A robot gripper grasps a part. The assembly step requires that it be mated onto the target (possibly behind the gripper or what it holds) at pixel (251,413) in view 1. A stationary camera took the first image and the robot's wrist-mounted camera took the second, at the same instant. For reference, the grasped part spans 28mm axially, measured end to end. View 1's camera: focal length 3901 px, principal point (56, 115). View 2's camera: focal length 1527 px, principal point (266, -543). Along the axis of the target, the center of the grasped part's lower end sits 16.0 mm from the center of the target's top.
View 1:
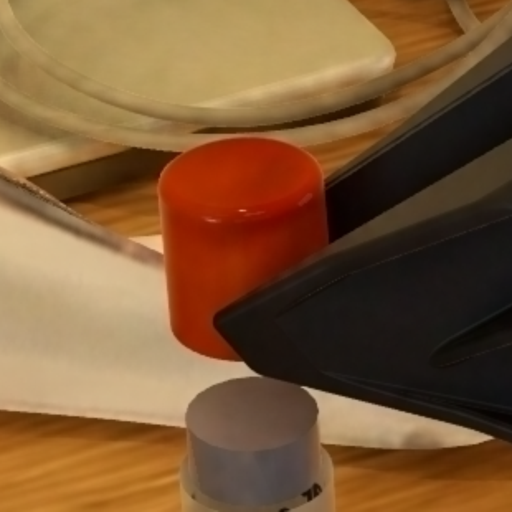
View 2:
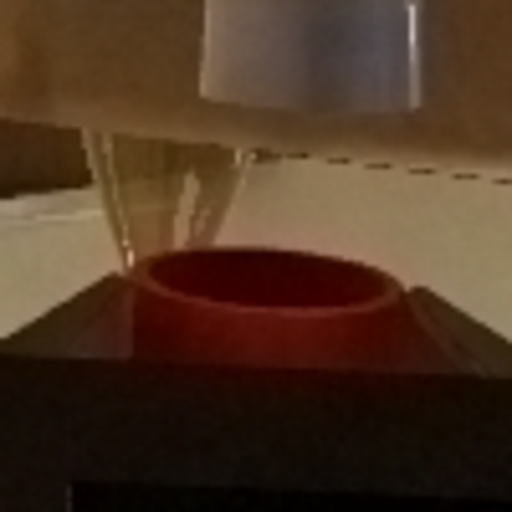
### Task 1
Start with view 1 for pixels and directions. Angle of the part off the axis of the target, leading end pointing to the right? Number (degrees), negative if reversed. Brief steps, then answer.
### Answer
Leading end at (252, 319)
20 mm back along its center line: (244, 212)
If it were straight, that would be at (246, 213)
The difference has a component of 2.1 px to the left
At about 6.25 px/mm, that's 2.1 / 6.25 = 0.3 mm
Its tail end leans asin(0.3 / 20) = 1° that way, so its leading end points to the right
Answer: 1
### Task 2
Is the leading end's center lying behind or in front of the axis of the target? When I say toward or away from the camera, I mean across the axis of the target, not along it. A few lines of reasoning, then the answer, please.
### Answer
View 1: leading end at (252, 319), target at (251, 413)
View 2: leading end at (267, 277), target at (310, 99)
Let g be the gap along the axis, d the offset away from view 1's camera, and s the offset to the right in view 1
s ≈ 1.0 mm
In view 1 it looks 15.2 mm out along the axis: 0.83 g + 0.56 d = 15.2
In view 2 it looks -3.6 mm across the axis (right is positive): -0.97 d - 0.26 s = -3.6
Solving: g = 16.0 mm, d = 3.4 mm
Answer: behind
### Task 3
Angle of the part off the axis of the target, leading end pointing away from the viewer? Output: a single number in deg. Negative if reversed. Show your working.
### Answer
Leading end at (252, 319)
20 mm back along its center line: (244, 212)
If it were straight, that would be at (246, 213)
The difference has a component of 1.7 px away from the viewer
At about 3.22 px/mm, that's 1.7 / 3.22 = 0.5 mm
Its tail end leans asin(0.5 / 20) = 1° that way, so its leading end points toward the viewer
Answer: -1
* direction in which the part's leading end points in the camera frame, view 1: [0.09, 0.88, 0.47]
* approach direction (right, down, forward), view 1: [0.07, 0.87, 0.49]
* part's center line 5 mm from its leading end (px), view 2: (264, 335)
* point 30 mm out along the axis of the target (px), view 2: (299, 445)
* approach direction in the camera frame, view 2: [0.04, -0.95, 0.30]
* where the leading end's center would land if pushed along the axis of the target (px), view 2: (274, 97)
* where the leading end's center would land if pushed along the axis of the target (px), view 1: (257, 401)
